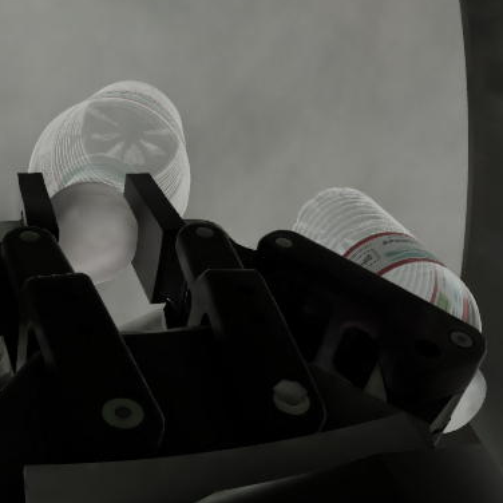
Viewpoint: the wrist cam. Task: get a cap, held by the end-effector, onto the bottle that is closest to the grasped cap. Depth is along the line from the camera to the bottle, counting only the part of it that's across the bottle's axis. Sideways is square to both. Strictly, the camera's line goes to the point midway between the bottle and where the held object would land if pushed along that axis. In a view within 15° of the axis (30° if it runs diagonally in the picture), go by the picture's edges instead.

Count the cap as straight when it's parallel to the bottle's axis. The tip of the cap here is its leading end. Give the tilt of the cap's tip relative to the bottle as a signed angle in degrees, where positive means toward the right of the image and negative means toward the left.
-21°

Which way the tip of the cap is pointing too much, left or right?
It points too much to the left.

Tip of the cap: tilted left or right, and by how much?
Left by 21°

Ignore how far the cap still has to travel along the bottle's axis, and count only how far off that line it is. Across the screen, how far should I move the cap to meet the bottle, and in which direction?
0.7 mm to the right

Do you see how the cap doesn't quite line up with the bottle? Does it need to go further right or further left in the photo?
It needs to go further right.

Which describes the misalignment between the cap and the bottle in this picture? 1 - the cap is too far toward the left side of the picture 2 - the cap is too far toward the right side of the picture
1
